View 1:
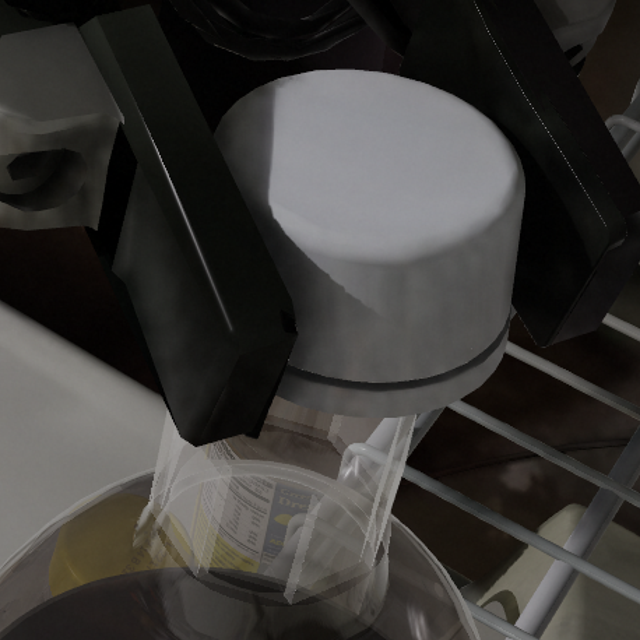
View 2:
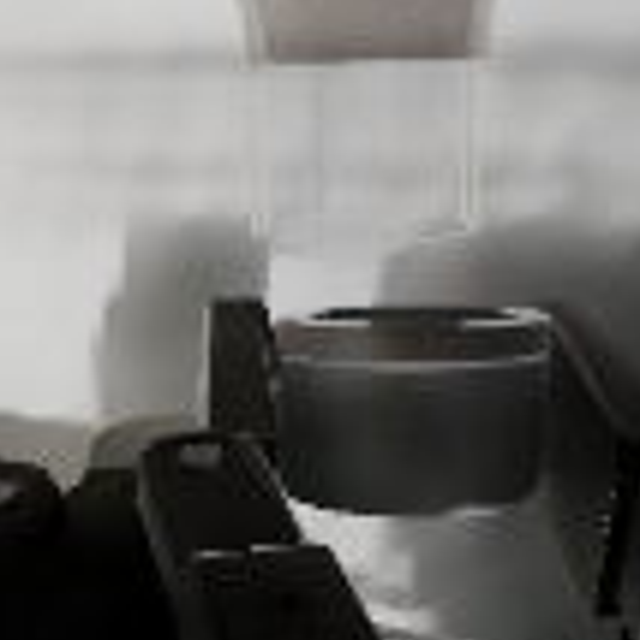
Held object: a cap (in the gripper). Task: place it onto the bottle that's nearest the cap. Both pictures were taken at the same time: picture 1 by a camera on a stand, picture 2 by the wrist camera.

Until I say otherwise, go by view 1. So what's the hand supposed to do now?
Tilt the cap's back end 5° to the right and 5° toward the viewer, pivoting on its leading end. Move the cap 3 mm to the left and 4 mm toward the viewer. Then guide it straight on.
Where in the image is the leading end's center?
(352, 313)
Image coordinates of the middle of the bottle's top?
(296, 398)
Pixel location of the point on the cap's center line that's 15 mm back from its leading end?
(367, 194)
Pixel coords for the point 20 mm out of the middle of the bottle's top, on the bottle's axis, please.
(330, 261)
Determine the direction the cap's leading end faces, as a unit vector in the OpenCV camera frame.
[-0.10, 0.80, 0.59]
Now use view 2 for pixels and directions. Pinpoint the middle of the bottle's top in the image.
(365, 228)
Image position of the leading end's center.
(412, 314)
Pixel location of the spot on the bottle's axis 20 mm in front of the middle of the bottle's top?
(366, 399)
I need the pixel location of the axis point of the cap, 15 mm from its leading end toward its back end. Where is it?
(412, 444)
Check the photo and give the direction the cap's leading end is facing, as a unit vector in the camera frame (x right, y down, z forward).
[-0.01, -0.99, -0.12]
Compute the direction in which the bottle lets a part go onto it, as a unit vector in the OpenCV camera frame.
[-0.03, -0.97, -0.25]
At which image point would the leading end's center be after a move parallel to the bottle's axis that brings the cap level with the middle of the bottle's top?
(412, 228)
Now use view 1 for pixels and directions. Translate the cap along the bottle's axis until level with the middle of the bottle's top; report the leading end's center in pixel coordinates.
(335, 378)
